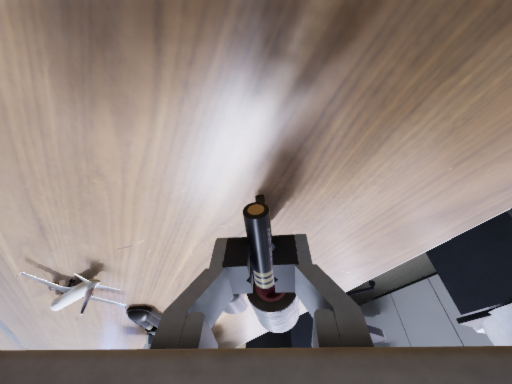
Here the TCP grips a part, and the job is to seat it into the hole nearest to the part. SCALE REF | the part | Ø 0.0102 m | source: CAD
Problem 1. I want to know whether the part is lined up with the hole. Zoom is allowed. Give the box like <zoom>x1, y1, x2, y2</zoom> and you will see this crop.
<zoom>210, 210, 370, 370</zoom>
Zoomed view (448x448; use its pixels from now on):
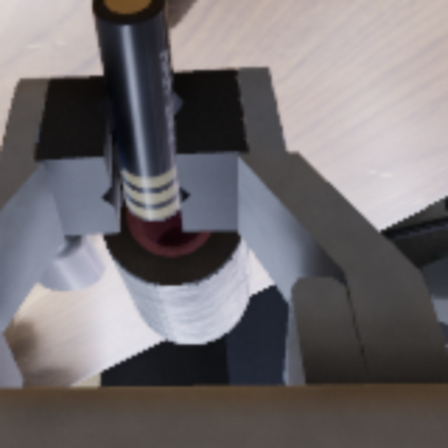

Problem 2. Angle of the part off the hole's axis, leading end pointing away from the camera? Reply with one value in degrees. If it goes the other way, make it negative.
-10

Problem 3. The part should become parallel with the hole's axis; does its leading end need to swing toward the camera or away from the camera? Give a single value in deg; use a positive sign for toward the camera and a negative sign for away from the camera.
-10

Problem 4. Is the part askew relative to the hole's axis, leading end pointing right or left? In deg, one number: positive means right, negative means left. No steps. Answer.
-5

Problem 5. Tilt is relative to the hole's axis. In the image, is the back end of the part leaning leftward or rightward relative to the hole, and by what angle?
Rightward, 5°

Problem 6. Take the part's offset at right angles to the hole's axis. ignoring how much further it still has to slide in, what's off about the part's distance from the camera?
it's too close

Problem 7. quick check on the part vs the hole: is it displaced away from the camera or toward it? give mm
toward the camera, 5.8 mm

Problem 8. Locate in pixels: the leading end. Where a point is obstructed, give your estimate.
[155, 199]

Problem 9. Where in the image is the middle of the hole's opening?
[171, 208]

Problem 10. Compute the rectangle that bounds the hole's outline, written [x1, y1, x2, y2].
[135, 173, 208, 246]

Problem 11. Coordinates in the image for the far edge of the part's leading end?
[148, 175]

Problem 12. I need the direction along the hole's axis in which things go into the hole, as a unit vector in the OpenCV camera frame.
[0.16, 0.70, 0.69]

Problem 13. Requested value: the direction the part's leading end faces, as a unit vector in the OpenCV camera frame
[0.11, 0.83, 0.55]

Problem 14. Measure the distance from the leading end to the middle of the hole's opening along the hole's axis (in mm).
18.6 mm

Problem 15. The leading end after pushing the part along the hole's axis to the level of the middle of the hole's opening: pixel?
[167, 241]
